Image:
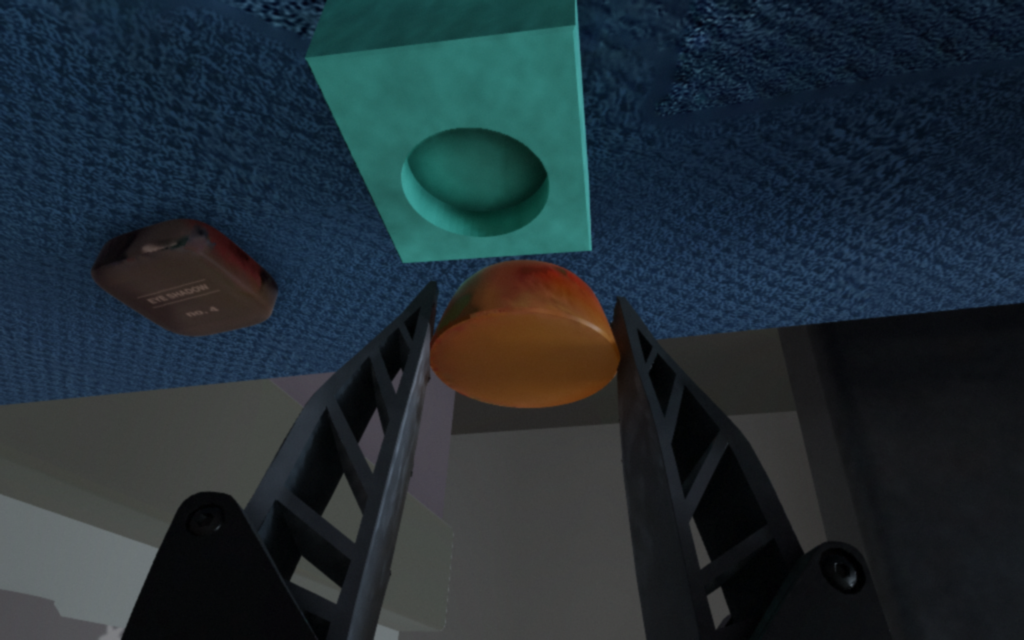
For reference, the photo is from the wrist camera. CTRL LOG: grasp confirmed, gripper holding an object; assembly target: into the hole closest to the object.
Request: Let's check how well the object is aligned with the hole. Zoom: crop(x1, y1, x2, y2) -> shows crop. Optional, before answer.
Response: crop(260, 0, 740, 480)
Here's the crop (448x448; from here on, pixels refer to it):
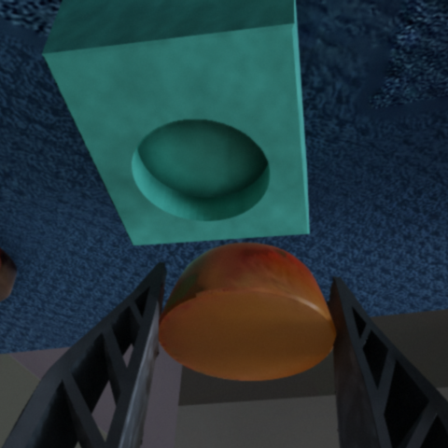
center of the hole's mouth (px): (201, 175)
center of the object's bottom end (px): (247, 281)
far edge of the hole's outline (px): (200, 220)
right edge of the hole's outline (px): (269, 180)
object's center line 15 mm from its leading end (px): (246, 335)
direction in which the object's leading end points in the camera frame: [0.04, -0.82, 0.57]
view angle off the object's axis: 54°
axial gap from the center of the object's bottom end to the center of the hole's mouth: 37 mm
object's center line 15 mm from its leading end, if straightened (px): (245, 335)
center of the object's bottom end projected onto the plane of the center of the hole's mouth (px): (251, 172)

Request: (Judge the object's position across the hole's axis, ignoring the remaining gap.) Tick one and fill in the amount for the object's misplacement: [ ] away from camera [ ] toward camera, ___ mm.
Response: Toward camera, 3 mm
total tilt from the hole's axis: 1°
